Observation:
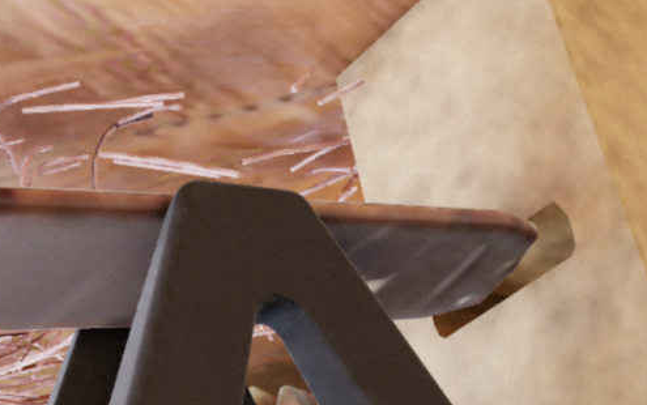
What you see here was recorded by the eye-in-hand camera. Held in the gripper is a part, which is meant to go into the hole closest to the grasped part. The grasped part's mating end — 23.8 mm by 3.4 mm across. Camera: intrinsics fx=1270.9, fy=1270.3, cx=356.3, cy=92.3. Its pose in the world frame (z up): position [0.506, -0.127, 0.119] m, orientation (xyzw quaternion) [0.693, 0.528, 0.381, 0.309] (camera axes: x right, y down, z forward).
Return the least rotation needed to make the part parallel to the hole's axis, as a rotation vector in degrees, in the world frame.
[2, -2, -6]
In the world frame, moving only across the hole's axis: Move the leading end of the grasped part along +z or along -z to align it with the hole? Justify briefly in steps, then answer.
Move toward the bottom of the picture ≈ 0.7 mm, along [0.36, -0.38, 0.85]
Move to the far side ≈ 3.4 mm, along [0.59, -0.61, -0.52]
z: 0.7 × 0.85 + 3.4 × -0.52 = -1.2 mm
=> -z
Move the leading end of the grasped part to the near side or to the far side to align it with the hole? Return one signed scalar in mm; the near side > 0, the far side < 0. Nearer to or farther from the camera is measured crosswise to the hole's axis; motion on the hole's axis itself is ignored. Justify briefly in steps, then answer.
Leading end at (506, 268), hole at (497, 271)
Gap along the axis ≈ 1.7 mm
Pushed straight in, it lands at (515, 269)
Its miss has a component of 17.8 px to the near side
Scale that way ≈ 5.27 px/mm
Offset = 17.8 / 5.27 = 3.4 mm
=> -3.4
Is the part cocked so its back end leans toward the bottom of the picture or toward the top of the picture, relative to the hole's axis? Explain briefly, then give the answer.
Leading end at (506, 268)
50 mm back along its center line: (164, 265)
If it were straight, that would be at (180, 222)
The difference has a component of 45.5 px toward the bottom of the picture
At about 9.18 px/mm, that's 45.5 / 9.18 = 5.0 mm
Its back end leans asin(5.0 / 50) = 6° that way, so its leading end points toward the top of the picture
=> down
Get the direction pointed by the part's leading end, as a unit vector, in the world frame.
[0.65, 0.76, -0.06]
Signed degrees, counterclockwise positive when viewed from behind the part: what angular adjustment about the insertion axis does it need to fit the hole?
-6
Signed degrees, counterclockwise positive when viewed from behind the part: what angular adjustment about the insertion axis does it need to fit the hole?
-6
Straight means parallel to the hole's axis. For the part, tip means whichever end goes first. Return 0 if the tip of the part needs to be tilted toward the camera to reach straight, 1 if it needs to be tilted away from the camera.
1
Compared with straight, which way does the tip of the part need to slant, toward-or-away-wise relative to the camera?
Away from the camera
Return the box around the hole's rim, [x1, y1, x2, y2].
[430, 203, 573, 337]
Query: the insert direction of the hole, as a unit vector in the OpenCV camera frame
[0.78, 0.18, 0.60]
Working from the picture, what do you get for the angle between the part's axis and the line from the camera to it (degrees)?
49
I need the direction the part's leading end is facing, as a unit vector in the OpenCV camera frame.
[0.82, 0.08, 0.56]
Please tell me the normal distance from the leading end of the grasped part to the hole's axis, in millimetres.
3.4
